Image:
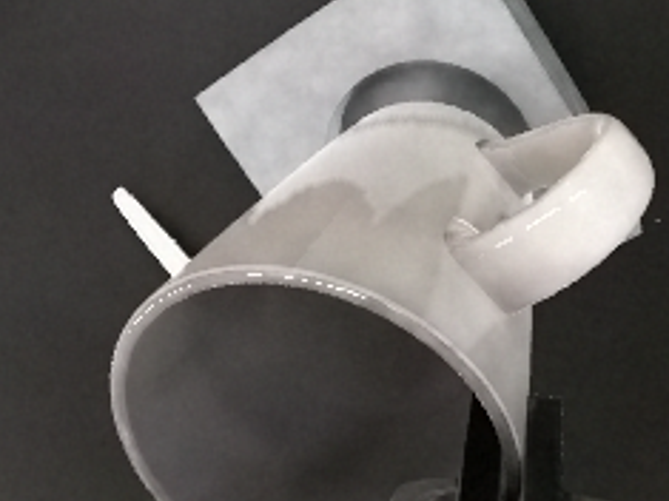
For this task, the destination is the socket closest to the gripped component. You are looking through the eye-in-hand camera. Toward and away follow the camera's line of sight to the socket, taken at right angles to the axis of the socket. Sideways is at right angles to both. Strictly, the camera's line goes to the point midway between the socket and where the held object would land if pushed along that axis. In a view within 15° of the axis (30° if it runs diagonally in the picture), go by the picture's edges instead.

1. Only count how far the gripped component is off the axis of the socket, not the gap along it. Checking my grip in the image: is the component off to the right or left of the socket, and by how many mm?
Right, 5 mm

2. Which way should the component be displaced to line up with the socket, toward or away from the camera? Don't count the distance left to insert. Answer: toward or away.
toward

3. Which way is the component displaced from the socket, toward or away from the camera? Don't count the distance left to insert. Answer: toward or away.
away
